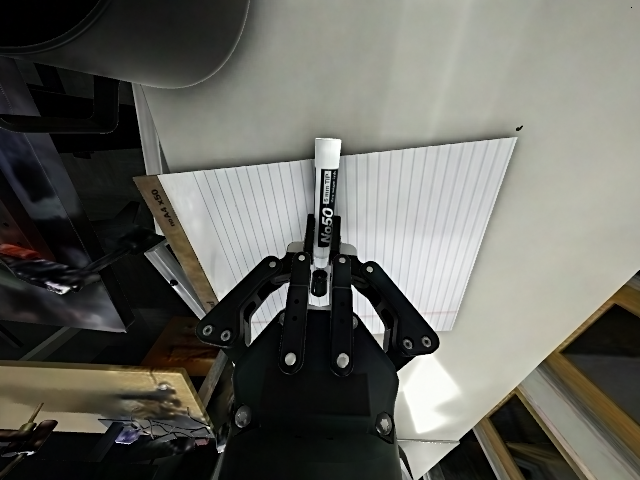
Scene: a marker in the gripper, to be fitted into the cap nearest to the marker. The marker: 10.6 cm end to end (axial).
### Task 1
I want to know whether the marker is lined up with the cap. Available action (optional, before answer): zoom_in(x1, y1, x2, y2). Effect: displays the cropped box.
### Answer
zoom_in(280, 200, 380, 300)
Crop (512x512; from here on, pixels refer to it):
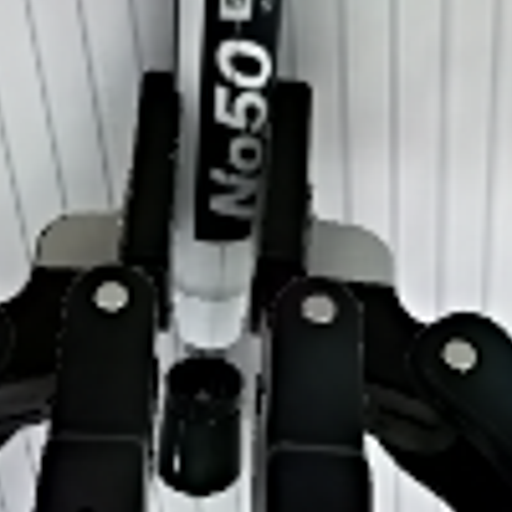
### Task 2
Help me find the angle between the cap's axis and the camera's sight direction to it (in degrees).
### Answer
51 degrees
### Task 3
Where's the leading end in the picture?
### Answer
[208, 328]
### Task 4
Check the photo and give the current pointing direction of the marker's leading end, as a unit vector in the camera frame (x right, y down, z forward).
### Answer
[-0.05, 0.86, 0.51]
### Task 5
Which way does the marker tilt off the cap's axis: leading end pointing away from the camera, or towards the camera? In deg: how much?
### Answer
away, 2 degrees
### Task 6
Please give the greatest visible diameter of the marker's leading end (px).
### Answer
65 px
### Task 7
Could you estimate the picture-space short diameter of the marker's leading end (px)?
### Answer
40 px
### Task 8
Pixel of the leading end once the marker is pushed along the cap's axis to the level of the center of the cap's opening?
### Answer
[205, 384]
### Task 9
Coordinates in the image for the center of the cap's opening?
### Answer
[204, 378]
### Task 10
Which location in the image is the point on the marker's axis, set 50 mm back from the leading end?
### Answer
[223, 80]
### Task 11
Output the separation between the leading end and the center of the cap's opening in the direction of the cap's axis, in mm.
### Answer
13.3 mm
